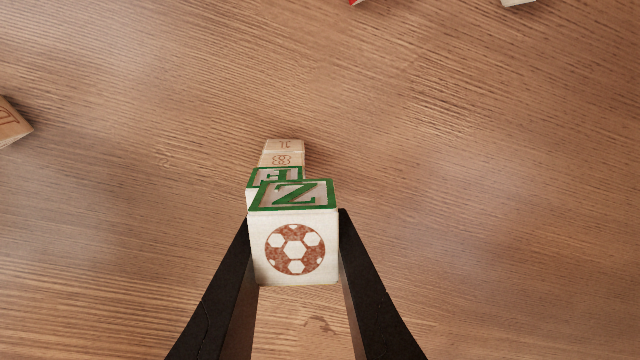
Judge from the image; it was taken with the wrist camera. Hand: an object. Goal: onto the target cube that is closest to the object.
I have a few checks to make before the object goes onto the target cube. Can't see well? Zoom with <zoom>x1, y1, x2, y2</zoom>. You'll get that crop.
<zoom>170, 80, 410, 320</zoom>
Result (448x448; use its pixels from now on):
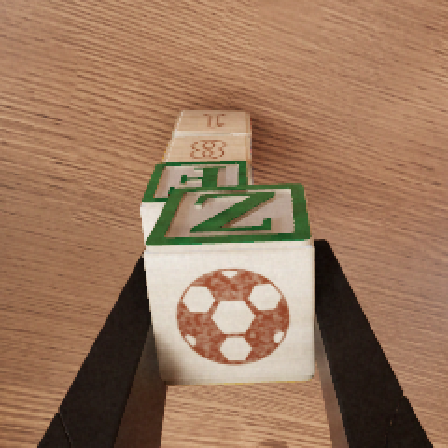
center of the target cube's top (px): (198, 249)
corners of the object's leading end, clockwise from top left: (172, 187), (305, 182), (307, 297), (185, 302)
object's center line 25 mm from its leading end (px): (234, 304)
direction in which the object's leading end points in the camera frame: [-0.01, -0.34, 0.94]
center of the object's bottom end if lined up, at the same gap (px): (193, 296)
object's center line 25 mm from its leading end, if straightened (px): (244, 312)
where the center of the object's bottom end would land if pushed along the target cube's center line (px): (241, 202)
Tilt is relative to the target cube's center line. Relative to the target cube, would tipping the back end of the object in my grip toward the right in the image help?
Yes
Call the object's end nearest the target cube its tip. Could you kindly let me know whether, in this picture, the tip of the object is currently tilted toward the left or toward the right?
The tip is tilted toward the right.
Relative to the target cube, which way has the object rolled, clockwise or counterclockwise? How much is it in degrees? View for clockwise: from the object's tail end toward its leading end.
counterclockwise, 1 degree
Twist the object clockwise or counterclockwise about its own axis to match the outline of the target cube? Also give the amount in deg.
clockwise, 1 degree
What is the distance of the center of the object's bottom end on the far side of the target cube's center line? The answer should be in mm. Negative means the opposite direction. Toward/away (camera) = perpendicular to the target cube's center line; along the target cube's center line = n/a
-15
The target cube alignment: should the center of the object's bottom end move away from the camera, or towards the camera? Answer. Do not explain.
away
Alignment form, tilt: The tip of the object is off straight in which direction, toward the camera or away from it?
The tip is off straight by 4° away from the camera.
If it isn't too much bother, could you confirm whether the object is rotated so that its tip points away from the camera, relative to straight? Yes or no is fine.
Yes
